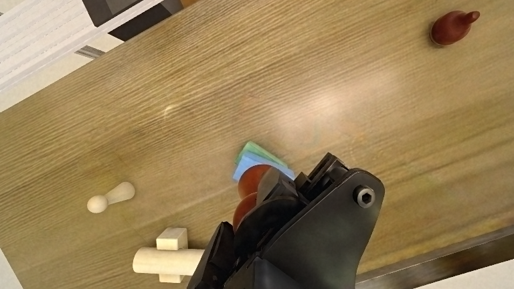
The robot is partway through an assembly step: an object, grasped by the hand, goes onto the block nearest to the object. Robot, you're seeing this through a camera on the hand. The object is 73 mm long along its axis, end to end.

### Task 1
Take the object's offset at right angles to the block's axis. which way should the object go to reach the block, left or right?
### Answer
left
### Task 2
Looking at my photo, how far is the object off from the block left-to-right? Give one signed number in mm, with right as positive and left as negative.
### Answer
+2.0 mm
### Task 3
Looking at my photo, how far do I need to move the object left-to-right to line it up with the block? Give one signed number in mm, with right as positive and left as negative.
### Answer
-2.0 mm
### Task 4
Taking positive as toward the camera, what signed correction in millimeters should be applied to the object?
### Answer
-7.2 mm
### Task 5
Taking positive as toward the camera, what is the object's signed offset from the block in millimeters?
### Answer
+7.2 mm
